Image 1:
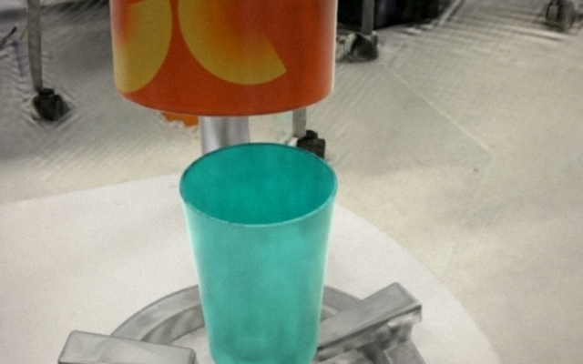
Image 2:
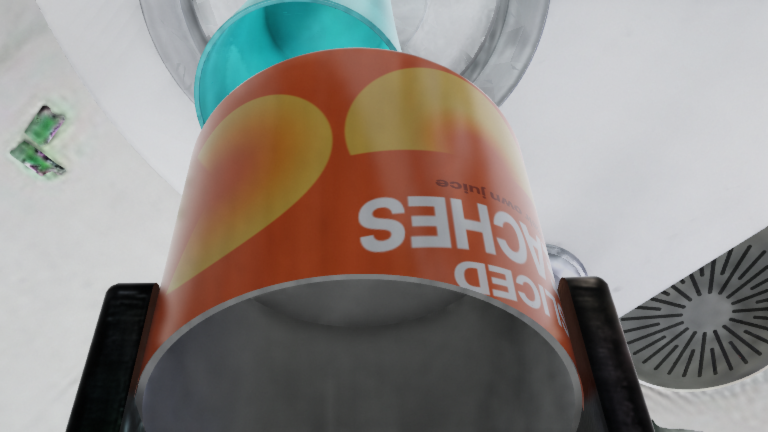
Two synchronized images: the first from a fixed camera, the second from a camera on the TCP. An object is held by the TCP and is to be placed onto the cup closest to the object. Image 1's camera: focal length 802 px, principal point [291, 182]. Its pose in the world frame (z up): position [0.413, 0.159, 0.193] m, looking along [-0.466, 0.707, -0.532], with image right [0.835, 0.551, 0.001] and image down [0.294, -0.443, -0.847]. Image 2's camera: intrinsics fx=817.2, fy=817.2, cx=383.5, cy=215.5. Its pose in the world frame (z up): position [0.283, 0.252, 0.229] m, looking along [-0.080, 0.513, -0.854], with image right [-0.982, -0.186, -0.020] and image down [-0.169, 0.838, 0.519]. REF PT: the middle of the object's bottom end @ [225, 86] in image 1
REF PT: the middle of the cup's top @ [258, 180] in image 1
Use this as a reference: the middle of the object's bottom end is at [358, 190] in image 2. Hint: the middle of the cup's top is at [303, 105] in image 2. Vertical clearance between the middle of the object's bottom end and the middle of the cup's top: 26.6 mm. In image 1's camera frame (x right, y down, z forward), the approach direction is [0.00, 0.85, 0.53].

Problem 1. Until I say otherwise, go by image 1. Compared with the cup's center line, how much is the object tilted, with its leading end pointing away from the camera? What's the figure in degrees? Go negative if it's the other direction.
-10

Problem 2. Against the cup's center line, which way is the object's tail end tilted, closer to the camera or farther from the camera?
Farther
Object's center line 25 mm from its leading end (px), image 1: [224, 2]
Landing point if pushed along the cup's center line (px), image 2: [363, 132]
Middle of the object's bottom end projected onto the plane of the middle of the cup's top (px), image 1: [229, 162]

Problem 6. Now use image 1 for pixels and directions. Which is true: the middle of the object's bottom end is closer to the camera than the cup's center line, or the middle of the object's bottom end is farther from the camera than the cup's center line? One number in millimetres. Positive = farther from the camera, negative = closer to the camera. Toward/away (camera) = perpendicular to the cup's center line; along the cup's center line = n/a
11.5

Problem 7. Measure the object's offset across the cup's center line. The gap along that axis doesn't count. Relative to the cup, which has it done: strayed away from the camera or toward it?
away
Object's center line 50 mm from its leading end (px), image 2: [360, 401]
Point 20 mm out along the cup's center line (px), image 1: [257, 122]

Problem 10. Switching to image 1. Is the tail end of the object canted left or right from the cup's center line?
Right

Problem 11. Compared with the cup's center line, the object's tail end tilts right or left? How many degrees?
Right, 2 deg
